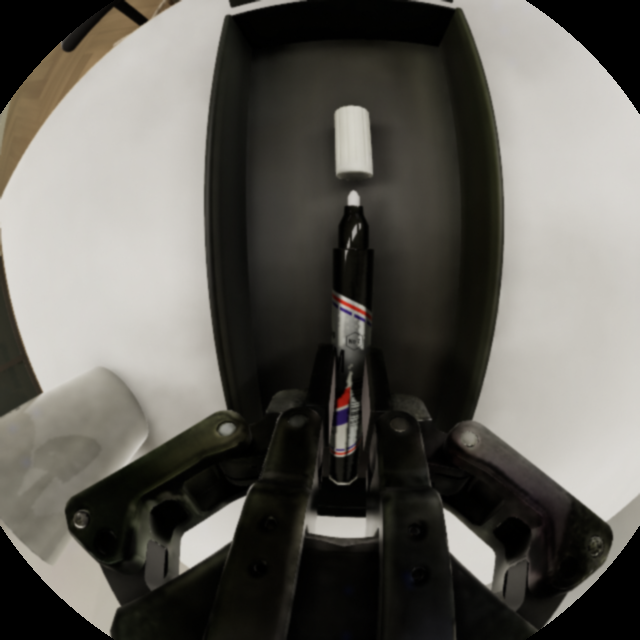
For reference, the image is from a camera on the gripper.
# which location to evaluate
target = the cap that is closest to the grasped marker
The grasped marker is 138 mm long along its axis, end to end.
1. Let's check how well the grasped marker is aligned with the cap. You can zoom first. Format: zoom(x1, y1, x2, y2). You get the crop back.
zoom(280, 140, 430, 290)
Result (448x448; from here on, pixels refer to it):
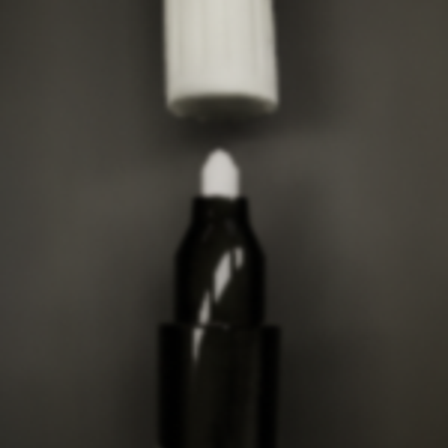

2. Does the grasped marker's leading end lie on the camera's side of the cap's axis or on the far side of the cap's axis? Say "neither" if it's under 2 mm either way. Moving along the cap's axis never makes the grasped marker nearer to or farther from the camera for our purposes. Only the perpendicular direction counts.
camera's side

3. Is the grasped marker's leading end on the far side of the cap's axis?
no

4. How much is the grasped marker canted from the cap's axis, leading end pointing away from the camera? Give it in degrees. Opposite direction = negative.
-1

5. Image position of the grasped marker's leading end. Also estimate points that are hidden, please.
[219, 150]

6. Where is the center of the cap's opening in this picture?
[222, 108]

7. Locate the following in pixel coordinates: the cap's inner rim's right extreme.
[269, 108]

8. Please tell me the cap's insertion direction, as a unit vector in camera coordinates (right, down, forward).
[-0.02, -0.96, -0.28]

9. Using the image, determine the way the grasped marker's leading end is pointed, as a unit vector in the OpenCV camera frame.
[-0.01, -0.95, -0.30]

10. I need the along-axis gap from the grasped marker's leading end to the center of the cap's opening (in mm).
6.3

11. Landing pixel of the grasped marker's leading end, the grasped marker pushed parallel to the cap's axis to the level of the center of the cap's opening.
[218, 100]
